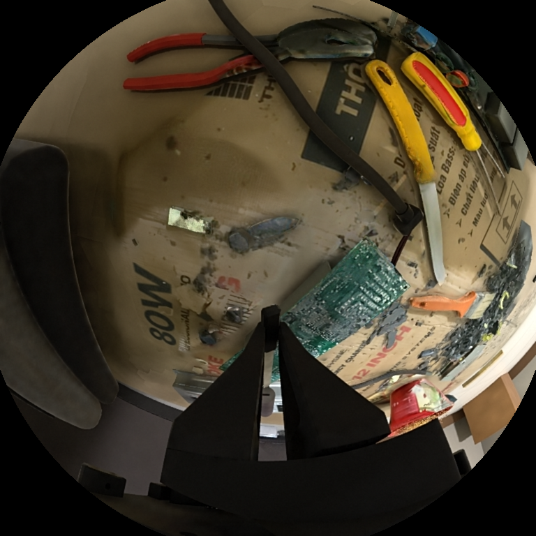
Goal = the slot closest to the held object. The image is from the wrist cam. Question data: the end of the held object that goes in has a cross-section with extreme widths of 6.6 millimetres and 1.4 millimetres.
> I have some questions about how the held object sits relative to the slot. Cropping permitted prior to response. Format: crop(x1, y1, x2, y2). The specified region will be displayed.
crop(220, 340, 320, 440)
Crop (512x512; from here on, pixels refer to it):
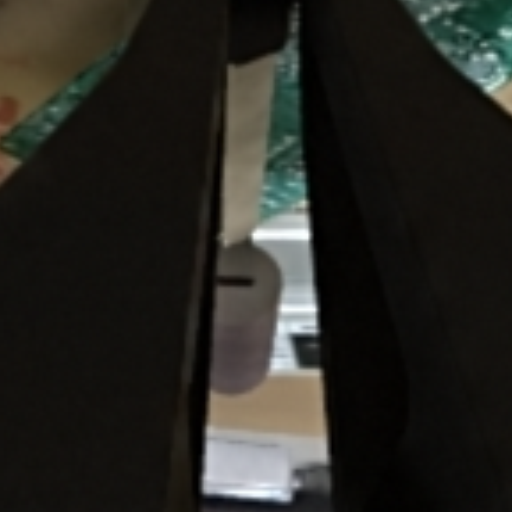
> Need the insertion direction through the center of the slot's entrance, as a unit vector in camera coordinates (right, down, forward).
[-0.02, 0.85, 0.52]
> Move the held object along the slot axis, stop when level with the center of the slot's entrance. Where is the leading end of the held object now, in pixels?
[238, 246]
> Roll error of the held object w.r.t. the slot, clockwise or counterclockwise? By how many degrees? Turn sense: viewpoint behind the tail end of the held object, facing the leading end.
28° counterclockwise
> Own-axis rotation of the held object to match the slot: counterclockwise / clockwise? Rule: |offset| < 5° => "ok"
clockwise
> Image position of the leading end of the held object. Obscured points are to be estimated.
[238, 240]
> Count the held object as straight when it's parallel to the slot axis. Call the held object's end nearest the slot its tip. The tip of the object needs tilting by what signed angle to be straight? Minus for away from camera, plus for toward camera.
+5°
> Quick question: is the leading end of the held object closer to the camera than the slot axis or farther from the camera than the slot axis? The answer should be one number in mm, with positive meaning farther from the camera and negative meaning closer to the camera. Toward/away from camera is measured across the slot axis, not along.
7
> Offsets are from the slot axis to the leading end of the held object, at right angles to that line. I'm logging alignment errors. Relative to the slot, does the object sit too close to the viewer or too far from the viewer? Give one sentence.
It sits too far from the viewer.
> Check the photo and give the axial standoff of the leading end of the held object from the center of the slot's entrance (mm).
3
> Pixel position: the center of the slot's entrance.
[233, 281]
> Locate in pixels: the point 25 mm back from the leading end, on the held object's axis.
[241, 191]
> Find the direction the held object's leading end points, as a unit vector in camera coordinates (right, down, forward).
[-0.02, 0.80, 0.60]
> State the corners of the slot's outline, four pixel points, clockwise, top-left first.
[214, 275], [254, 277], [253, 288], [213, 285]
